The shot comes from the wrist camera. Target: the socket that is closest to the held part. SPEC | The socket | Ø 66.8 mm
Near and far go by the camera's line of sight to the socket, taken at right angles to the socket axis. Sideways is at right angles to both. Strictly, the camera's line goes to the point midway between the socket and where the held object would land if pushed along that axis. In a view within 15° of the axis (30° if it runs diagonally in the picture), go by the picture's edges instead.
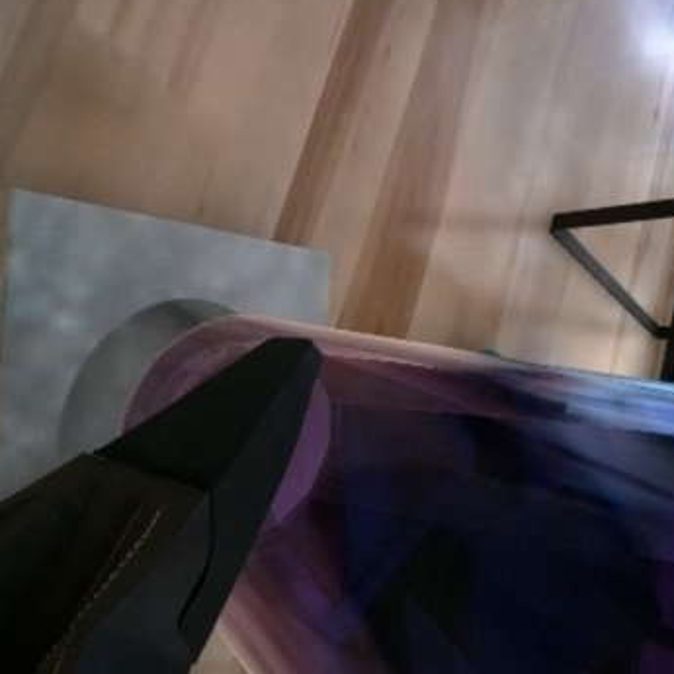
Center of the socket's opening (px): x=185, y=429
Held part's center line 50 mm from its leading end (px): x=361, y=510
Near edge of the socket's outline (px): x=68, y=392
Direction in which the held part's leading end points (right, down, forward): [-0.61, -0.19, 0.77]
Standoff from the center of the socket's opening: 6 mm
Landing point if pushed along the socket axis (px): x=214, y=427
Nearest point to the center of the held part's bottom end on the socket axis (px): x=198, y=433

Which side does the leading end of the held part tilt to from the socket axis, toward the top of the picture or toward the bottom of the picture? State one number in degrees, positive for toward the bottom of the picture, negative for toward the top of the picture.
-7.8

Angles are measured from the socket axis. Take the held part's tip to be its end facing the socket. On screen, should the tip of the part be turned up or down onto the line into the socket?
down

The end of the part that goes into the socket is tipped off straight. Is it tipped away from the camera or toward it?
away

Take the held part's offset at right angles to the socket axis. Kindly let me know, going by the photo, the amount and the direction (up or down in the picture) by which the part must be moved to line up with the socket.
Down, 3 mm

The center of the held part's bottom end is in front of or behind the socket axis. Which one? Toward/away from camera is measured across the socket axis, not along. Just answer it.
Behind

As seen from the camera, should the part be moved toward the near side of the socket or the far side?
near
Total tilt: 8.0°
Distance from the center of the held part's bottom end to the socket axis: 9 mm
